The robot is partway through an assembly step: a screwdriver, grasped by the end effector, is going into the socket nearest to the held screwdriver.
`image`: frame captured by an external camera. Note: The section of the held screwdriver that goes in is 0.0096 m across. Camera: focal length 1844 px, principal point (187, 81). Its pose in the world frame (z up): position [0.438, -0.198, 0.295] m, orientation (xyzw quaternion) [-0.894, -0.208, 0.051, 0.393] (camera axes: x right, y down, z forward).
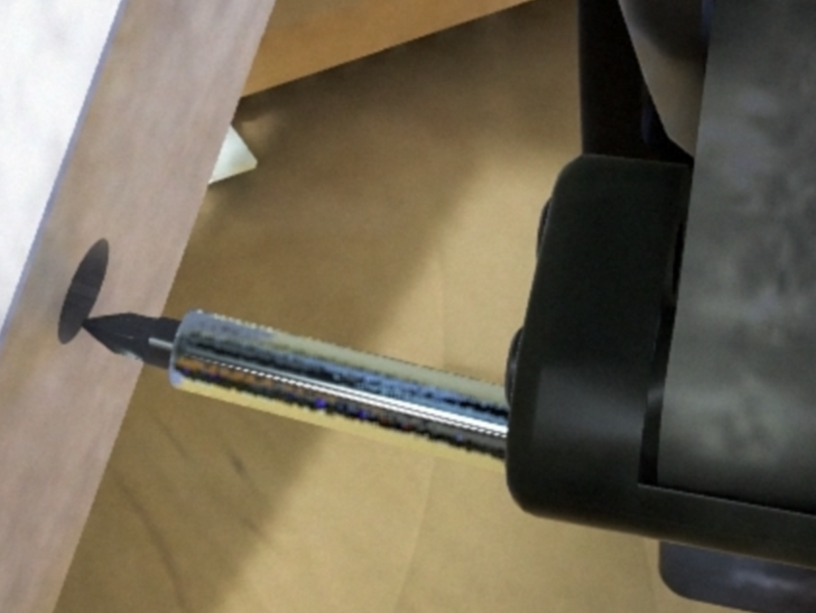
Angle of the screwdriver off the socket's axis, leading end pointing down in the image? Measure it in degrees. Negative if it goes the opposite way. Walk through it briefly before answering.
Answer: Leading end at (83, 322)
30 mm back along its center line: (322, 383)
If it were straight, that would be at (313, 416)
The difference has a component of 34.6 px up in the image
At about 8.69 px/mm, that's 34.6 / 8.69 = 4.0 mm
Its back end leans asin(4.0 / 30) = 8° that way, so its leading end points down in the image
Answer: 8
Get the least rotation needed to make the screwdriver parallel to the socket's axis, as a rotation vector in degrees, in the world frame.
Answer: [0, 7, -5]
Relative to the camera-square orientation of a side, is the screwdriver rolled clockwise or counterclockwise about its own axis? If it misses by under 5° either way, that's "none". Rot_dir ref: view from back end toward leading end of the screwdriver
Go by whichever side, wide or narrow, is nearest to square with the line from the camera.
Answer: Counterclockwise
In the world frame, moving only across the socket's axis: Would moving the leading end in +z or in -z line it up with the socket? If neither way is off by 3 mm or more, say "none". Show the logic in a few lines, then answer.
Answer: Move down in the image ≈ -3.5 mm, along [0.00, -0.80, -0.60]
Move away from the camera ≈ 0.2 mm, along [0.00, 0.60, -0.80]
z: -3.5 × -0.6 + 0.2 × -0.8 = 1.9 mm
Answer: none
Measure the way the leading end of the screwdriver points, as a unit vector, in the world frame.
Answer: [-0.99, -0.08, -0.12]
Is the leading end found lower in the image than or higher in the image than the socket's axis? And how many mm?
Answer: Lower, 3.5 mm
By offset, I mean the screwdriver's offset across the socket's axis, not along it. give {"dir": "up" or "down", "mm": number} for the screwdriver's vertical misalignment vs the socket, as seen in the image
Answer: {"dir": "down", "mm": 3.5}
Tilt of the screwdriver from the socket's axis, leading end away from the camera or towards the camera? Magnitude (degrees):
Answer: Away, 3°
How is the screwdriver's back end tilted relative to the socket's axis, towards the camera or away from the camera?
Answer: Towards
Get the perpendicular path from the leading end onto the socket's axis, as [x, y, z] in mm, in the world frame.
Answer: [0.0, 2.9, 2.0]
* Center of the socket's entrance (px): (84, 291)
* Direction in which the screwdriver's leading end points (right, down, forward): [-0.94, -0.20, 0.28]
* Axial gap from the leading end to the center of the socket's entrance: 1.4 mm
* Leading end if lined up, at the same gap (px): (94, 295)
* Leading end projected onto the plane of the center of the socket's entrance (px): (72, 318)
